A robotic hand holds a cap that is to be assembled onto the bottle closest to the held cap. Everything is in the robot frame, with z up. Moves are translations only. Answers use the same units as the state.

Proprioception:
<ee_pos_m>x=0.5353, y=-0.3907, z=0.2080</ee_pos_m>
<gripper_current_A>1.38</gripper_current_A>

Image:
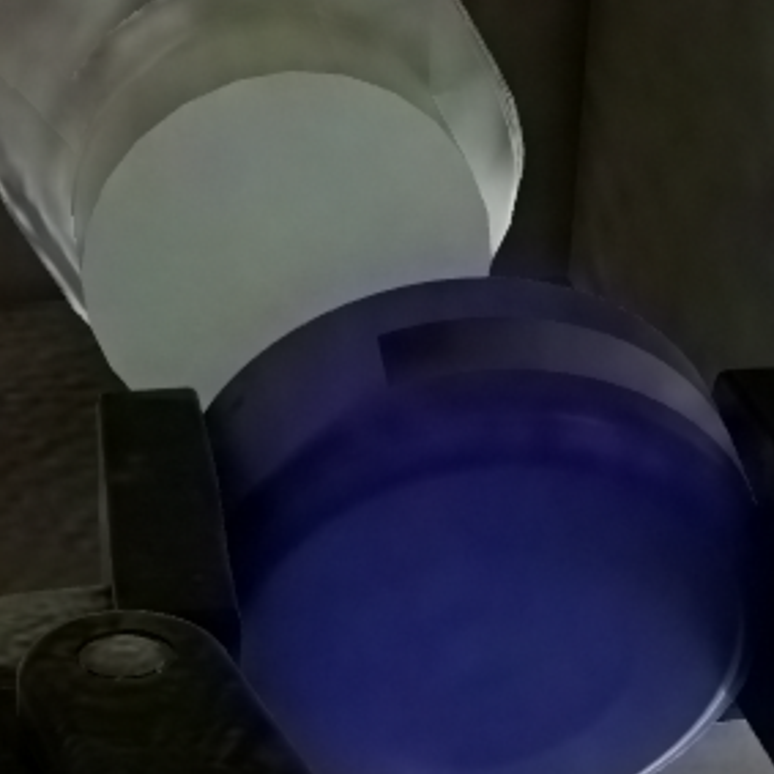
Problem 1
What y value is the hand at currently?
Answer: -0.3907
